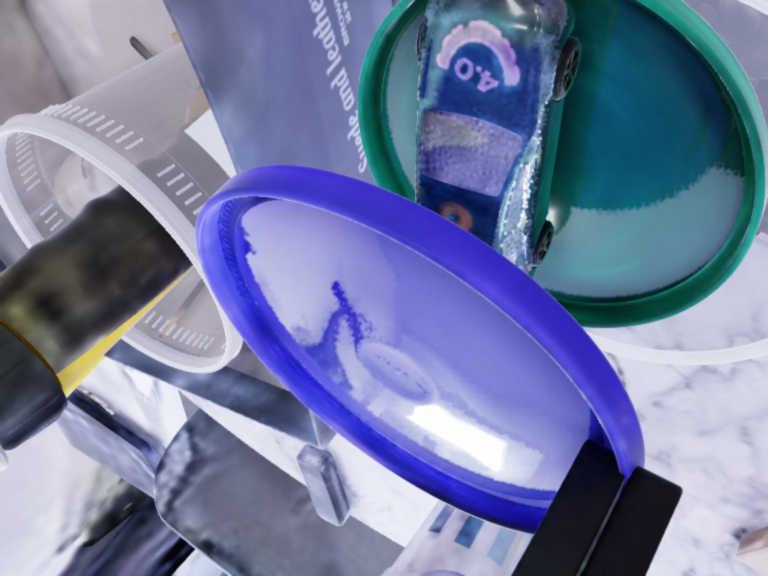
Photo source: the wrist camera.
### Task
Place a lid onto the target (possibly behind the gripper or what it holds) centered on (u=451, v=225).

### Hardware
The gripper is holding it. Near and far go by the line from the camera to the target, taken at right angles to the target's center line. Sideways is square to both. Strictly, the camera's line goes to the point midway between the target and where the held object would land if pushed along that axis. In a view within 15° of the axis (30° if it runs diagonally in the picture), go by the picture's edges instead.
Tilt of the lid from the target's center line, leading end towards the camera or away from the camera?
towards

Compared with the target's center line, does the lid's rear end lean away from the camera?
yes

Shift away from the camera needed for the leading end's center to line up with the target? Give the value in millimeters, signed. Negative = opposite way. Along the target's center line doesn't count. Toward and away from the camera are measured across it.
-6

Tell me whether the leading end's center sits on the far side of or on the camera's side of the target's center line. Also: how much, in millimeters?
far side, 6 mm
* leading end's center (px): [409, 353]
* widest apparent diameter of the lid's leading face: 507 px
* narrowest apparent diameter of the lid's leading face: 217 px
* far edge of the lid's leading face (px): [358, 412]
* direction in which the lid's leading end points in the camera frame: [0.56, -0.69, 0.46]

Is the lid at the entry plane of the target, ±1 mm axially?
no
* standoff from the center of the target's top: 25 mm
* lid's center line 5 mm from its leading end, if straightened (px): [394, 373]
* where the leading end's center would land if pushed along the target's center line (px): [471, 267]
